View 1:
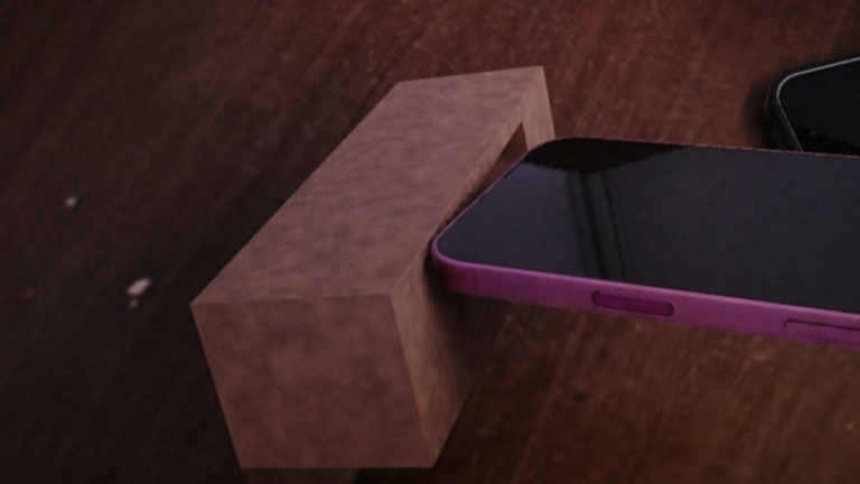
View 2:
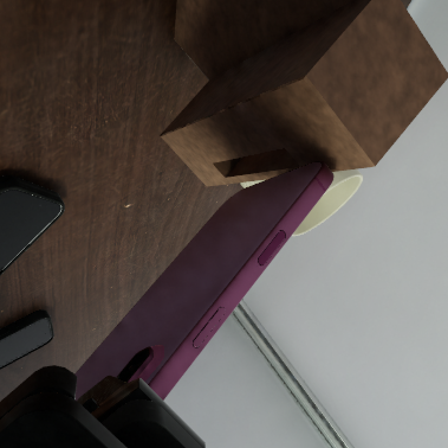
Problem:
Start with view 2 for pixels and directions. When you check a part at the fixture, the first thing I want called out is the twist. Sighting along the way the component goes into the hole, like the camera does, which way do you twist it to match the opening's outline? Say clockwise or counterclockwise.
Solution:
clockwise

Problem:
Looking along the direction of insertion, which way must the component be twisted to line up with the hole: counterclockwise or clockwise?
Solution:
clockwise

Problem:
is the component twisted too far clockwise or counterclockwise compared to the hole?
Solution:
counterclockwise

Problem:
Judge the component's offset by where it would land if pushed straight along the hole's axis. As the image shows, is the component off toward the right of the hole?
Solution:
Yes

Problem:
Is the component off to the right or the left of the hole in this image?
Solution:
The right

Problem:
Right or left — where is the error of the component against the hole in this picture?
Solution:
Right

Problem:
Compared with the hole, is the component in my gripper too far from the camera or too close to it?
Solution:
It's too close to the camera.

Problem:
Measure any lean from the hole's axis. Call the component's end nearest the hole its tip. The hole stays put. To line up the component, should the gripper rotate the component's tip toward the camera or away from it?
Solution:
Rotate the tip 14.0° toward the camera.

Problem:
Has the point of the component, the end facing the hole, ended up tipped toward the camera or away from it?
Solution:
Away from it
